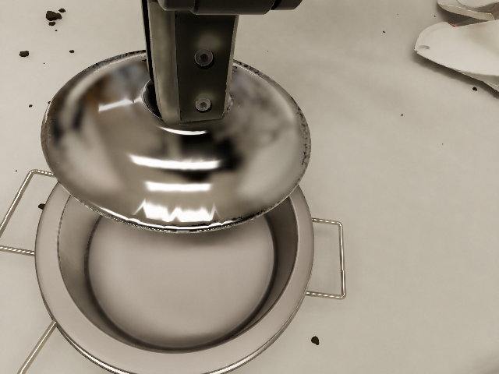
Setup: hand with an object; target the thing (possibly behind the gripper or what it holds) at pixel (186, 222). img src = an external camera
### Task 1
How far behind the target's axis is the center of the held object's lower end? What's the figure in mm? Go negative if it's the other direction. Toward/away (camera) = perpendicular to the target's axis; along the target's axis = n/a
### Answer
35.3
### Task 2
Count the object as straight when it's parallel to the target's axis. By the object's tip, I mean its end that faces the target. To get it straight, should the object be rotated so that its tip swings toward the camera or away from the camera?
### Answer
Away from the camera
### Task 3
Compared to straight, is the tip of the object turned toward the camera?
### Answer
Yes
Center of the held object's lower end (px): x=187, y=120
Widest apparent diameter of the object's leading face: 270 px
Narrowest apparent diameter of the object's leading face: 183 px
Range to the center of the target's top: 11.9 cm
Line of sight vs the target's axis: 23 degrees
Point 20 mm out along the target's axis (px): x=187, y=197
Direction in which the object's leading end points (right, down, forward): [-0.17, 0.60, 0.78]
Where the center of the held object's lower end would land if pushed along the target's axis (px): x=186, y=144
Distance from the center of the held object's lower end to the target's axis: 35.3 mm
